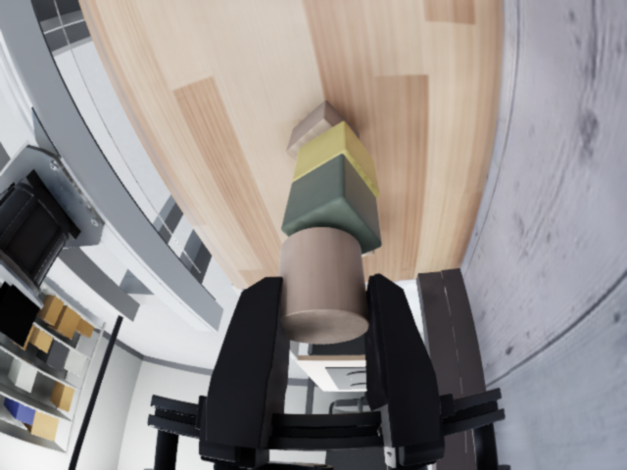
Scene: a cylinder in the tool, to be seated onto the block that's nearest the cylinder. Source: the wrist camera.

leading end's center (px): [320, 253]
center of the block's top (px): [332, 239]
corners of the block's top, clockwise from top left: [278, 230], [343, 198], [384, 248], [324, 270]
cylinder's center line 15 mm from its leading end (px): [321, 291]
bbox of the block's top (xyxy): [278, 198, 384, 270]
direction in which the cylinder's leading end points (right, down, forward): [0.00, -0.76, 0.65]
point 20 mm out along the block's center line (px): [330, 288]
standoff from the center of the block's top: 3.6 mm
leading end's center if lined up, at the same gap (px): [332, 247]
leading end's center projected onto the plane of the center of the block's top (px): [321, 246]
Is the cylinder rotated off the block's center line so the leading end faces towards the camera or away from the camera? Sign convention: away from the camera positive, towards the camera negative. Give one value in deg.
-1.2
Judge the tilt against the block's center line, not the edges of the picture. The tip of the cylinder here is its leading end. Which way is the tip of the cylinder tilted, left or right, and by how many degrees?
Left, 4.1 degrees
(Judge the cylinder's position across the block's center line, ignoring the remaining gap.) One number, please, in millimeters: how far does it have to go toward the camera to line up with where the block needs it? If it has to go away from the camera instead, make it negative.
+3.8 mm
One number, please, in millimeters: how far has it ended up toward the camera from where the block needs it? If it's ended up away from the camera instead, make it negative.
-3.8 mm
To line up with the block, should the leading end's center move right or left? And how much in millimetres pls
4.0 mm right
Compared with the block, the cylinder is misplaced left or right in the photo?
Left
